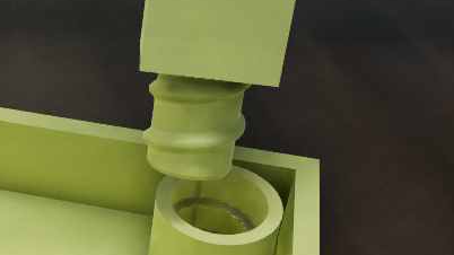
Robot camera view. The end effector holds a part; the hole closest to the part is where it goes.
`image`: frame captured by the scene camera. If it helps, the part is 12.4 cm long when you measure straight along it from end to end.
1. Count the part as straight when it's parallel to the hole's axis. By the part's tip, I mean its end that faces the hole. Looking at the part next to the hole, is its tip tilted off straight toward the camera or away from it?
Its tip is tilted off toward the camera.

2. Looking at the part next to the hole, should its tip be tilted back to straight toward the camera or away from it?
Its tip should be tilted back away from the camera.

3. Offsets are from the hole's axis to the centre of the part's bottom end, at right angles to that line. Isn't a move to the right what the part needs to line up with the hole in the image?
Yes

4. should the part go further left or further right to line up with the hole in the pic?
further right
